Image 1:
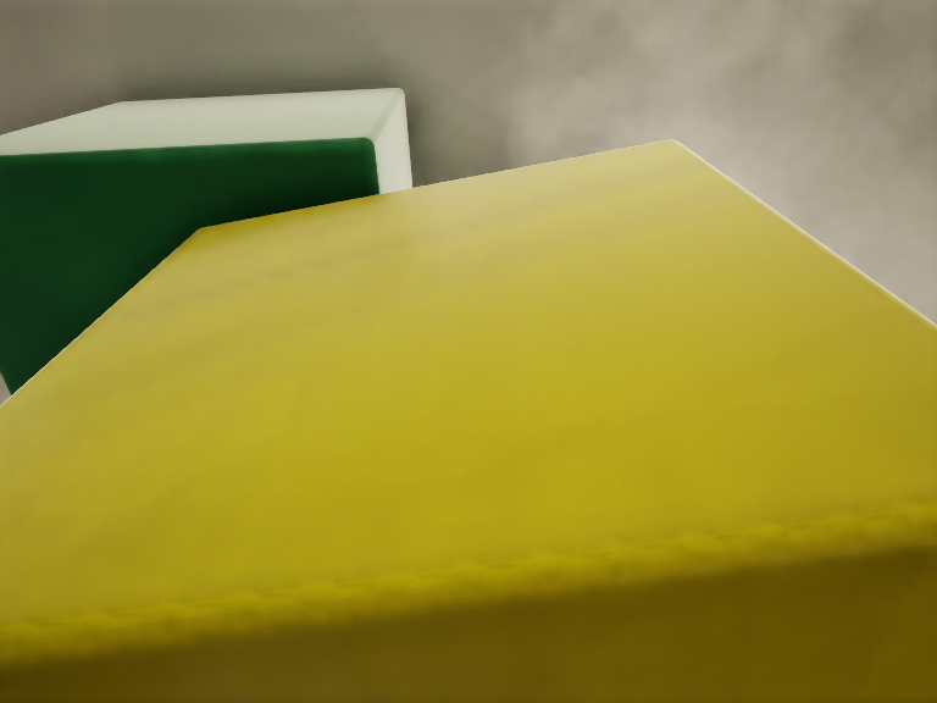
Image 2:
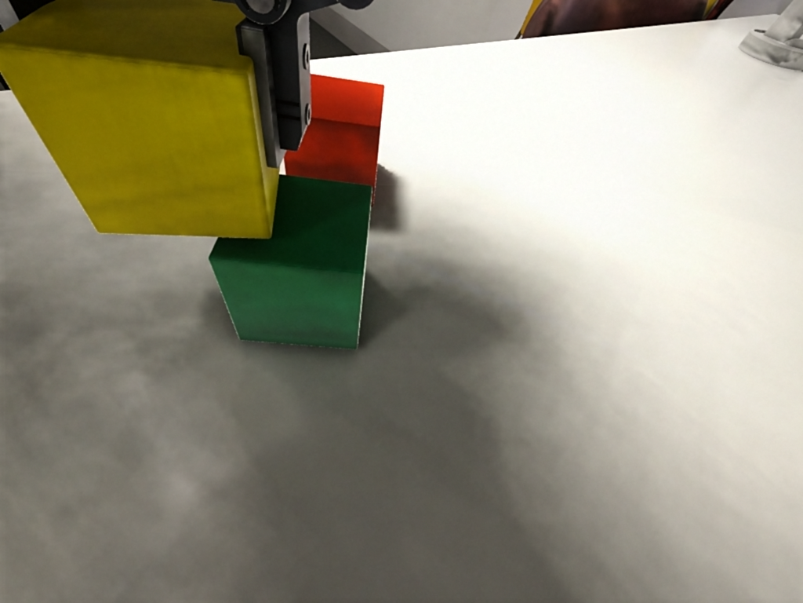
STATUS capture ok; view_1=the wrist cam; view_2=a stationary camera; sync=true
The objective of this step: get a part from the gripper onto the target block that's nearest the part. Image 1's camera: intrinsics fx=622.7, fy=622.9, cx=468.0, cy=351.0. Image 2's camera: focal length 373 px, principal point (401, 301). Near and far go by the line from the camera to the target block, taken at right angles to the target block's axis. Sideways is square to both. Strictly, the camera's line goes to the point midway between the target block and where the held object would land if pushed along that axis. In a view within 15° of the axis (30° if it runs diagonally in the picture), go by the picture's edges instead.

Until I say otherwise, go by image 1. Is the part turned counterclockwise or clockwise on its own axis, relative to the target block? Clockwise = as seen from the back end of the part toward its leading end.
Counterclockwise
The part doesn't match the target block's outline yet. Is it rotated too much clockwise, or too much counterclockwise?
It's rotated too much counterclockwise.
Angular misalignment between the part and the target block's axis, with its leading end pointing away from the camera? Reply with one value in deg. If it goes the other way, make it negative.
-2
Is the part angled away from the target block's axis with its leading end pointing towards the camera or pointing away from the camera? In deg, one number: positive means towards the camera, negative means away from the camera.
2
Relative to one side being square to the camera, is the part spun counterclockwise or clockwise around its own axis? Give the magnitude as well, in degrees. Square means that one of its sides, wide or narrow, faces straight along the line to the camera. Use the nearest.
Counterclockwise, 10°
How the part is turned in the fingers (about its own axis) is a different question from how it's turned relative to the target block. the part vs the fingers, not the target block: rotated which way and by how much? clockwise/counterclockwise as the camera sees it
counterclockwise, 9°
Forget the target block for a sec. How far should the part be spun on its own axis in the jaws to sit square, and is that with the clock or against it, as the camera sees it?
9 degrees with the clock
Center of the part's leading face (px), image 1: (472, 385)
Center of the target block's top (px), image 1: (194, 358)
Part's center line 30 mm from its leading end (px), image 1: (476, 597)
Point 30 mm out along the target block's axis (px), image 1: (58, 543)
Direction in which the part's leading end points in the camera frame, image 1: [0.00, -0.50, 0.87]
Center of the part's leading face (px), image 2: (203, 190)
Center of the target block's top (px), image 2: (300, 216)
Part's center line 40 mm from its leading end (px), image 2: (166, 62)
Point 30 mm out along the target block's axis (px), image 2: (293, 137)
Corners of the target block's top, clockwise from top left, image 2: (248, 168), (373, 184), (364, 274), (205, 258)
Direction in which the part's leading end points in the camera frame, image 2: [-0.16, 0.63, 0.76]
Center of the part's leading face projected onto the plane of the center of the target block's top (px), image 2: (206, 199)
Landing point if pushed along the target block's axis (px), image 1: (471, 369)
